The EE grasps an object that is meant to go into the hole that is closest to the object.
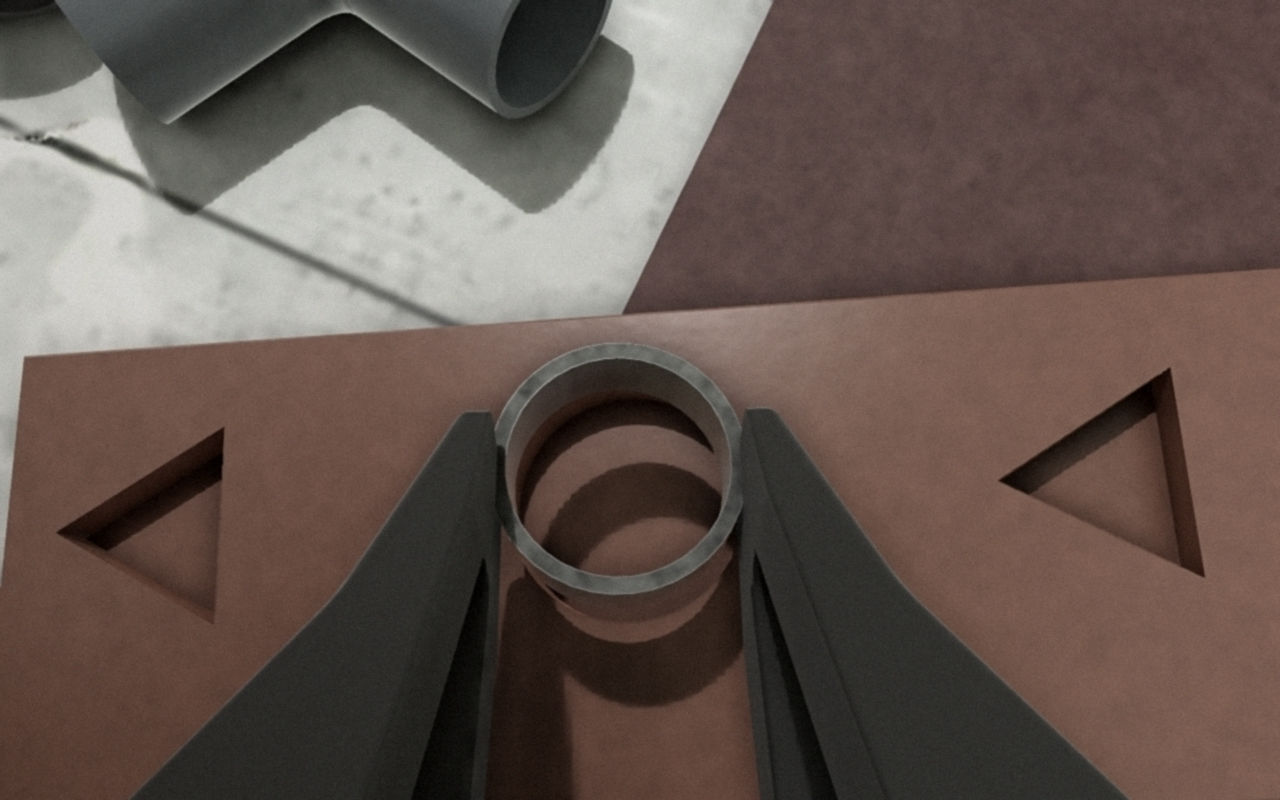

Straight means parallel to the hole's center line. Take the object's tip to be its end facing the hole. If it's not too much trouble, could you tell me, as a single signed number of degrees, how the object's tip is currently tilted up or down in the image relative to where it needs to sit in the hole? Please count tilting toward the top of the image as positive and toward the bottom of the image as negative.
-4.1°

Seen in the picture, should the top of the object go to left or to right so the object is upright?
left

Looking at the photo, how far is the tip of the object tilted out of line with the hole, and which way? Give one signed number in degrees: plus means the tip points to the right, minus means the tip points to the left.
-6.3°

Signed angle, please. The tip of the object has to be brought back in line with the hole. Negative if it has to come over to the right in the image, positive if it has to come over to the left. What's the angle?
-6.3°
